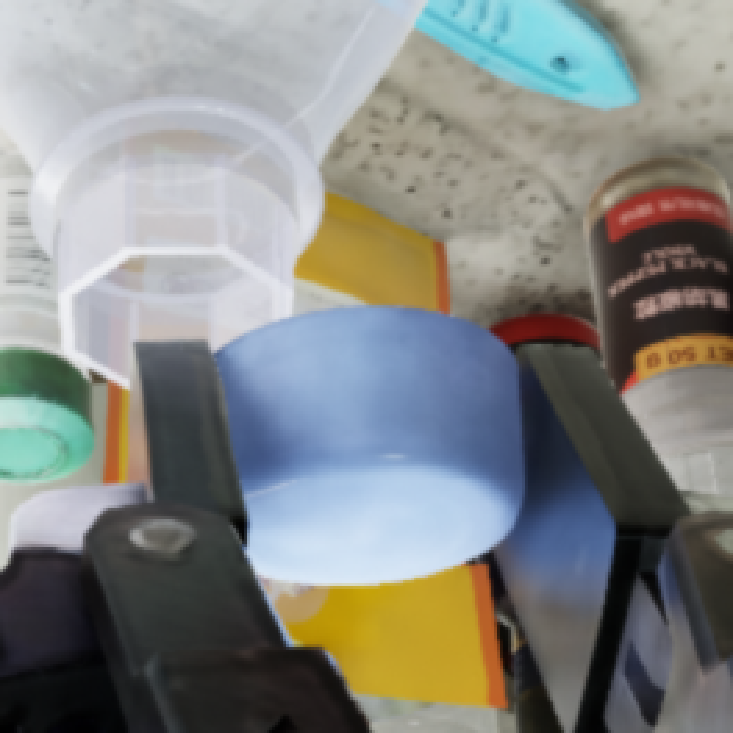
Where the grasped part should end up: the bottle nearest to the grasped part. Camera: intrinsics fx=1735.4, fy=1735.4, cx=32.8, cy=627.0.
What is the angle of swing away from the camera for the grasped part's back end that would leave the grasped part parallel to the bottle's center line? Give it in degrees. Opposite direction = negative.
-7.0
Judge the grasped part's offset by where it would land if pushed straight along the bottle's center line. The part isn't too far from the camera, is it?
No, it isn't.
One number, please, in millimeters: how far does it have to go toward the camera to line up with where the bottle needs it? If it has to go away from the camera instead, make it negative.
-7.7 mm
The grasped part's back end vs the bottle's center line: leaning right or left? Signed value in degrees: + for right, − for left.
0.2
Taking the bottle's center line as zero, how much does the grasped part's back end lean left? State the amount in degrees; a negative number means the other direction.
-0.2
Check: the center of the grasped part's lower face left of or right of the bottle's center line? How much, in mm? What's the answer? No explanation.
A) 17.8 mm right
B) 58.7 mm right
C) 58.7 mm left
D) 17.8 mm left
A
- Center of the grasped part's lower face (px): (351, 389)
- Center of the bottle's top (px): (174, 322)
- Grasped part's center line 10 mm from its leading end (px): (356, 480)
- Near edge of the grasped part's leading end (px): (356, 303)
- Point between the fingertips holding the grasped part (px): (349, 429)
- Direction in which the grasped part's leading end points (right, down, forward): [0.01, -0.93, 0.36]
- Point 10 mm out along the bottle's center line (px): (175, 398)
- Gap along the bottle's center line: 15.5 mm
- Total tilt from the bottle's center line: 7.0°
